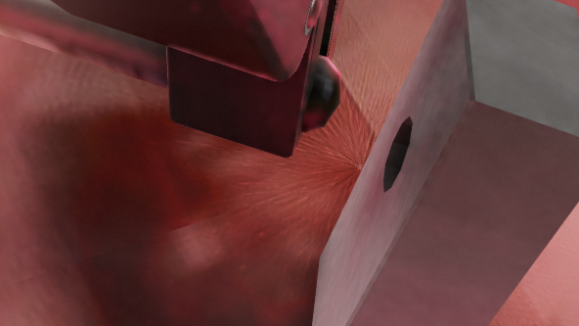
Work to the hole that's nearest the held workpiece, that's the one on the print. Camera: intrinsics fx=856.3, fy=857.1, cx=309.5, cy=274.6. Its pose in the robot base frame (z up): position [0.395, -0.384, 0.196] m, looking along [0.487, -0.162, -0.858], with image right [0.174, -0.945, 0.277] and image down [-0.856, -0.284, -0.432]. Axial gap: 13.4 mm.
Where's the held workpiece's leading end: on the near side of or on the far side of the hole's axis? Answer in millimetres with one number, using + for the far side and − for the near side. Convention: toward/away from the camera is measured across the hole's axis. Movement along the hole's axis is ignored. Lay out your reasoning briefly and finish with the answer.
Leading end at (339, 102), hole at (396, 154)
Gap along the axis ≈ 13.4 mm
Pushed straight in, it lands at (414, 127)
Its miss has a component of 7.6 px to the near side
Scale that way ≈ 1.26 px/mm
Offset = 7.6 / 1.26 = 6.0 mm
=> -6.0
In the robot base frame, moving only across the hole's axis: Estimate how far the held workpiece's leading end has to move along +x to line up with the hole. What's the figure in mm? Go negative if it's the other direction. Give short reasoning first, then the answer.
Move toward the bottom of the picture ≈ 5.3 mm, along [-0.77, 0.00, -0.64]
Move to the far side ≈ 6.0 mm, along [0.64, 0.00, -0.77]
x: 5.3 × -0.77 + 6.0 × 0.64 = -0.2 mm
=> -0.2
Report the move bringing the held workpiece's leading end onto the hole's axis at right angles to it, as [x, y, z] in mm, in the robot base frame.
[-0.1, 0.0, -8.0]
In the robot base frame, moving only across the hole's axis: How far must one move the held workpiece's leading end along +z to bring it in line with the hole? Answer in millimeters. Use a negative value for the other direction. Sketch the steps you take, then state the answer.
Move toward the bottom of the picture ≈ 5.3 mm, along [-0.77, 0.00, -0.64]
Move to the far side ≈ 6.0 mm, along [0.64, 0.00, -0.77]
z: 5.3 × -0.64 + 6.0 × -0.77 = -8.0 mm
=> -8.0
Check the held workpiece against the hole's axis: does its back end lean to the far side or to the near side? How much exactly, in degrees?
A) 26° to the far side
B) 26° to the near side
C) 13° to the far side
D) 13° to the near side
C
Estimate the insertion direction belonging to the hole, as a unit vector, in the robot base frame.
[0.00, -1.00, 0.00]
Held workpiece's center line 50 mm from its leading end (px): (62, 13)
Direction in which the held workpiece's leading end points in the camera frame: [0.95, 0.32, -0.06]
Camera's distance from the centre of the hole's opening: 15.5 cm
